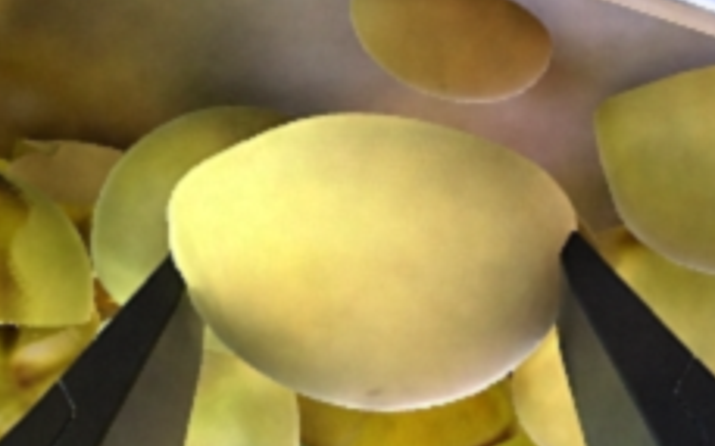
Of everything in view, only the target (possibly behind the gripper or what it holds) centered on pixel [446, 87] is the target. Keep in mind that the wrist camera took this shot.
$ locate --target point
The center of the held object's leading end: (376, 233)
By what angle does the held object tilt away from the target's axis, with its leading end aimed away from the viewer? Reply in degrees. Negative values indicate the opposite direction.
12.7
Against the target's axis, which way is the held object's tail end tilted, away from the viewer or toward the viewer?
Toward
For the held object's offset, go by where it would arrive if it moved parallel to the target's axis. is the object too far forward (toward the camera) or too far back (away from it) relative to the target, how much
too far forward, 2.9 mm
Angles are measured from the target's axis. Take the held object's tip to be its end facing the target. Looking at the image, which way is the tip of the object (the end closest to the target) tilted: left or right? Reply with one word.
left
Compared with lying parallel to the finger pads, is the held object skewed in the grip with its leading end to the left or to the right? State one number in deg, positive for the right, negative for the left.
-1.5
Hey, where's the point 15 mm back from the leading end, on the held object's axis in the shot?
(380, 312)
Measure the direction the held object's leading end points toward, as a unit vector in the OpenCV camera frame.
[-0.04, -0.82, 0.57]
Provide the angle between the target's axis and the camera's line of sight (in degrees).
61.6
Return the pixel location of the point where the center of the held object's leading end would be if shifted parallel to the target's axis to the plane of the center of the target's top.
(390, 76)
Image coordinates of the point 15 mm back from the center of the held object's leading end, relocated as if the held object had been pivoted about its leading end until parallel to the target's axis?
(368, 319)
